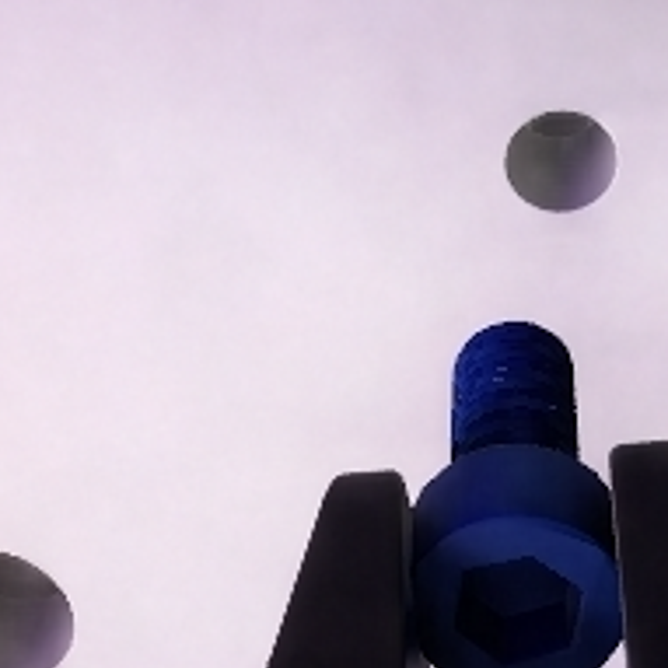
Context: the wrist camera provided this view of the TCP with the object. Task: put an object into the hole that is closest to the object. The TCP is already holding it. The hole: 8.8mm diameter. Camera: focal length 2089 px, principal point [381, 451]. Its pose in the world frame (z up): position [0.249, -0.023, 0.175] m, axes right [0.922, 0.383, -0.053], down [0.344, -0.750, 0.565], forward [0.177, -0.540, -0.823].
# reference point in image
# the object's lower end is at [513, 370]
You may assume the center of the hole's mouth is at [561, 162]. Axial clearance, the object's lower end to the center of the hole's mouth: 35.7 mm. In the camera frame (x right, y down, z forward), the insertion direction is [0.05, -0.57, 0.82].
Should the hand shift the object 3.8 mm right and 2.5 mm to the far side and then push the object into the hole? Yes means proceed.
No. Swing the object's rear end 4.1° to the far side, pivoting on its leading end. Then make that move, and guide it straight in.

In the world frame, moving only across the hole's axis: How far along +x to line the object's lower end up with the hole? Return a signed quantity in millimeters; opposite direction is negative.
4.5

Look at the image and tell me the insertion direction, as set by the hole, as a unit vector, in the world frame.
[0.00, 0.00, -1.00]

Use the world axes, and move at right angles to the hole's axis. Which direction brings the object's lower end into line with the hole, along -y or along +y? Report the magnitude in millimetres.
0.6 mm -y

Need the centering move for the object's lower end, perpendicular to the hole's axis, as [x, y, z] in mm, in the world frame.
[4.5, -0.6, 0.0]

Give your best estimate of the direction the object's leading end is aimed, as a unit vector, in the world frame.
[0.02, -0.07, -1.00]

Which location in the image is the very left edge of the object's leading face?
[452, 372]

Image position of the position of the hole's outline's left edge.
[506, 164]

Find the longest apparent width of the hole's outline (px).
110

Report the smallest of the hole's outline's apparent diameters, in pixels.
98

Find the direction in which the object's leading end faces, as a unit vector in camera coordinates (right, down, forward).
[0.05, -0.51, 0.86]

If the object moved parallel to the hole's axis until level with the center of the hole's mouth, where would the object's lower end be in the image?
[513, 136]

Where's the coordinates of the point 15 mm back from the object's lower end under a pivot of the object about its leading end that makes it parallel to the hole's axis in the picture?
[513, 500]
